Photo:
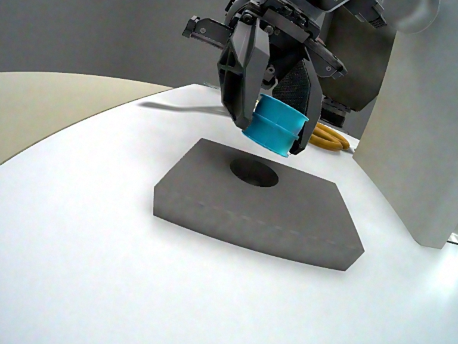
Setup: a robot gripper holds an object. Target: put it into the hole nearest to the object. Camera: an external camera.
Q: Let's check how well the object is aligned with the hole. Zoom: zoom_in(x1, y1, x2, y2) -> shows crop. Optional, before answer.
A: zoom_in(180, 80, 330, 230)
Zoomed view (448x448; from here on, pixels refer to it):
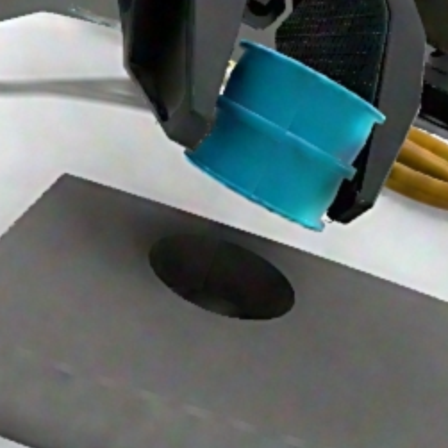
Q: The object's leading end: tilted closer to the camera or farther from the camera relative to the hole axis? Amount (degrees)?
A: 12 degrees closer
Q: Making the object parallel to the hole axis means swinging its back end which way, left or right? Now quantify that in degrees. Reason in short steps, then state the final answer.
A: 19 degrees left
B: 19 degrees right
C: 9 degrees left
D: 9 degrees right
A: Leading end at (253, 190)
10 mm back along its center line: (290, 122)
If it were straight, that would be at (279, 118)
The difference has a component of 12.0 px right
At about 8.03 px/mm, that's 12.0 / 8.03 = 1.5 mm
Its back end leans asin(1.5 / 10) = 9° that way, so its leading end points left
=> C
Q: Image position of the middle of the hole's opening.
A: (223, 273)
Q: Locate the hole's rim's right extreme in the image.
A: (295, 300)
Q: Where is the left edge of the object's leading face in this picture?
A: (183, 152)
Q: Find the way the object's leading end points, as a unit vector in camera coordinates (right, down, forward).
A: [-0.44, 0.84, 0.33]
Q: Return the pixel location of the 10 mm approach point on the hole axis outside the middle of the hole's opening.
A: (246, 209)
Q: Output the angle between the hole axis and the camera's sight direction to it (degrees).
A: 63
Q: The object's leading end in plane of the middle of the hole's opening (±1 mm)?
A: No
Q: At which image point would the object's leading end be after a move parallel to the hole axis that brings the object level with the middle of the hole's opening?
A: (223, 273)
